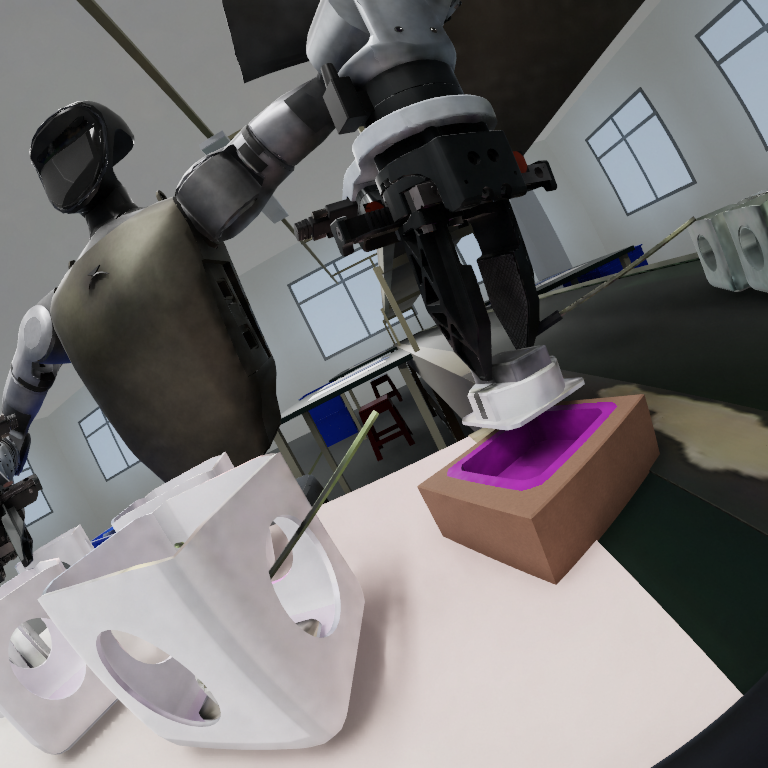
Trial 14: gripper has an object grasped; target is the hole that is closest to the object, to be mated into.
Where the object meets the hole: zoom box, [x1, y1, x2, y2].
[370, 230, 680, 540]
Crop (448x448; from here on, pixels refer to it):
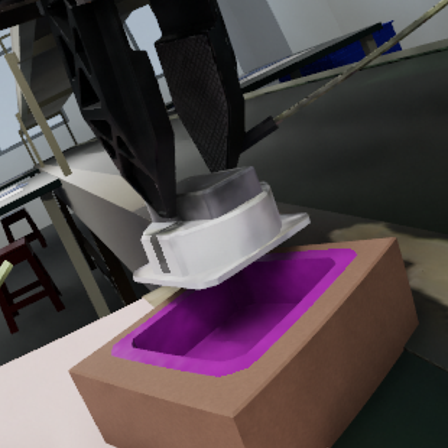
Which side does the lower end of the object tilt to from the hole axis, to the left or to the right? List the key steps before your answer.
Lower end at [222, 254]
50 mm back along its center line: [168, 114]
If it were straight, that would be at [161, 118]
The difference has a component of 8.3 px to the right
At about 3.04 px/mm, that's 8.3 / 3.04 = 2.7 mm
Its upper end leans asin(2.7 / 50) = 3° that way, so its lower end points to the left
Final answer: left
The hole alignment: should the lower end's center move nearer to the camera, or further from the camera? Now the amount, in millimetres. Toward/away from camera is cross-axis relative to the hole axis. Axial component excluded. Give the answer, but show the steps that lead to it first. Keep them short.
Lower end at [222, 254], hole at [232, 303]
Gap along the axis ≈ 6.3 mm
Pushed straight in, it lands at [229, 270]
Its miss has a component of 31.6 px further from the camera
Scale that way ≈ 1.11 px/mm
Offset = 31.6 / 1.11 = 28.5 mm
Final answer: nearer, 28.5 mm
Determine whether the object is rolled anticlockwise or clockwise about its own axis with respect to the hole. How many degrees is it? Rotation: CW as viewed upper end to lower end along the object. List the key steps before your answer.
Across its lower end, its midline runs from [164, 289] to [271, 223]
Matched to the hole, that would run from [169, 289] to [266, 223]
So it's rolled about 6° clockwise
Final answer: clockwise, 6 degrees
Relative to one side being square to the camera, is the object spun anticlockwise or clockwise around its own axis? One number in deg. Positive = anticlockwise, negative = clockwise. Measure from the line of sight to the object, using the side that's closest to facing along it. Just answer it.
35
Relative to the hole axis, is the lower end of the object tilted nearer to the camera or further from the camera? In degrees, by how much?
nearer, 1 degree
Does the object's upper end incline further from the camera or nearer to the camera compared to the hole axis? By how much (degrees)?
further, 1 degree
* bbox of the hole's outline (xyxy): [122, 256, 343, 364]
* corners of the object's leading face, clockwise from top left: [128, 284], [230, 225], [319, 221], [209, 295]
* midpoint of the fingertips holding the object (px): [194, 199]
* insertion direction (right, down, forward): [0.45, 0.89, 0.10]
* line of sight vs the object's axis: 74 degrees
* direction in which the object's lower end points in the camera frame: [0.40, 0.91, 0.10]
